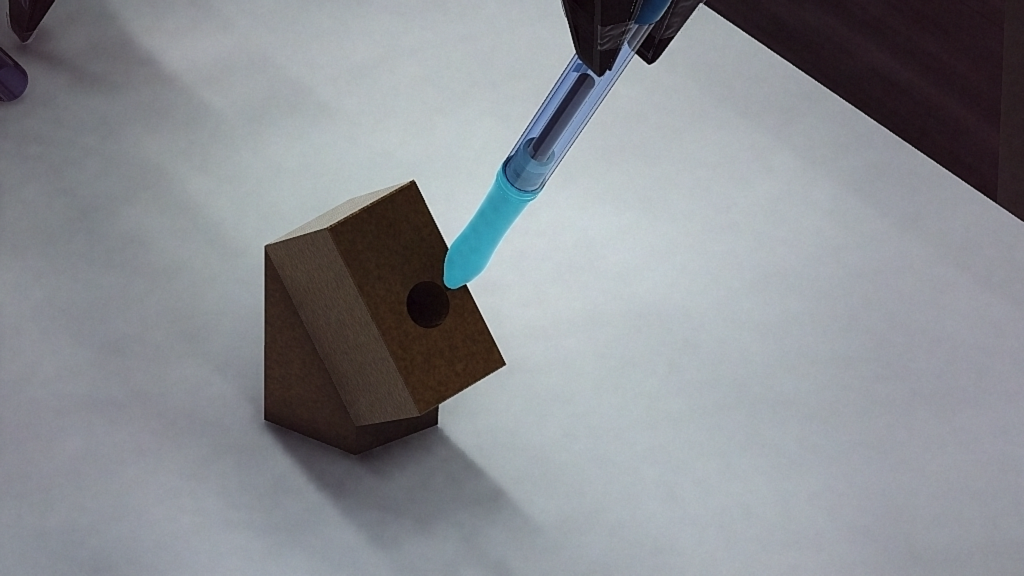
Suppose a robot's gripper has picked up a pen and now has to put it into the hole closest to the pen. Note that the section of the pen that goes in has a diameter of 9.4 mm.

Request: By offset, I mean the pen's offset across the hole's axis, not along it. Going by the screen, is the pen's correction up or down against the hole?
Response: The correction is down on the screen.

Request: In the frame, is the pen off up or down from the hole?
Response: up

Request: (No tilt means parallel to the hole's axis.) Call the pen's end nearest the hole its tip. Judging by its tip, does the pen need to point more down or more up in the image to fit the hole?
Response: up
